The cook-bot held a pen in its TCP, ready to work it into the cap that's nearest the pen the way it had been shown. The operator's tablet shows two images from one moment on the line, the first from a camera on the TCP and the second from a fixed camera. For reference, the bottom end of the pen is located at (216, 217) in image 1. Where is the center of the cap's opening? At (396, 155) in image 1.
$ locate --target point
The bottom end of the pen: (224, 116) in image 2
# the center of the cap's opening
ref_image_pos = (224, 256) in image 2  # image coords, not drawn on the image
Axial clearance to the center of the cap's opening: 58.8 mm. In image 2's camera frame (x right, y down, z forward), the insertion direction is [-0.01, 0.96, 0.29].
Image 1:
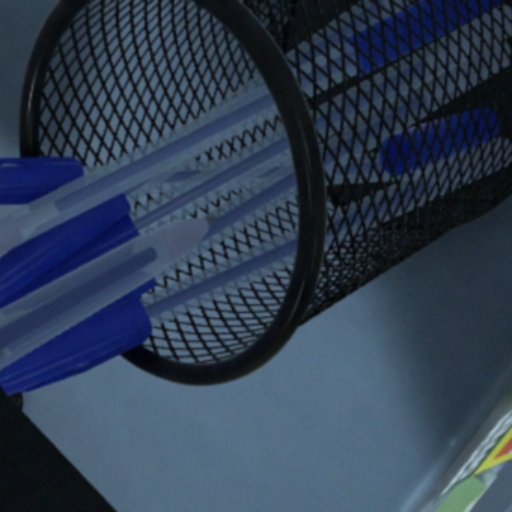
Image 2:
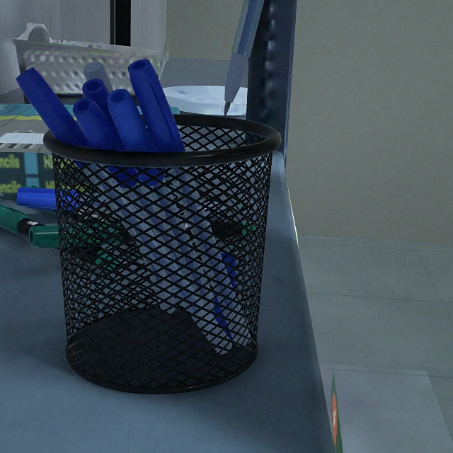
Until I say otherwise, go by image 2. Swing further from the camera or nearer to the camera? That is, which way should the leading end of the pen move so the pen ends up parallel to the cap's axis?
Further
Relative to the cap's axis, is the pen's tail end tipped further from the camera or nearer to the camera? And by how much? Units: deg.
Further, 7 deg
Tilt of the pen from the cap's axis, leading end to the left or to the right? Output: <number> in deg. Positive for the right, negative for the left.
-14
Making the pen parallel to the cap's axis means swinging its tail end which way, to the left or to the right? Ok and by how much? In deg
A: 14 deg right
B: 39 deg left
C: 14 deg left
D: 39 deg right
C
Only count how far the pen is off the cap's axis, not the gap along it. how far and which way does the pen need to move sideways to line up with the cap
0.7 mm right
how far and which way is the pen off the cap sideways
0.7 mm left
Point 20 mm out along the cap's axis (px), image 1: (342, 174)
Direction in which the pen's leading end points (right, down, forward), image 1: [0.57, -0.37, 0.73]
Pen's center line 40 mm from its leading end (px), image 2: (249, 16)
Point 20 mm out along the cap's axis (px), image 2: (225, 210)
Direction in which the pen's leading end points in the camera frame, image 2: [-0.25, 0.96, 0.16]
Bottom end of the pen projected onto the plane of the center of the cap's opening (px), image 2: (223, 256)
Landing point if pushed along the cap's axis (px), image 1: (393, 154)
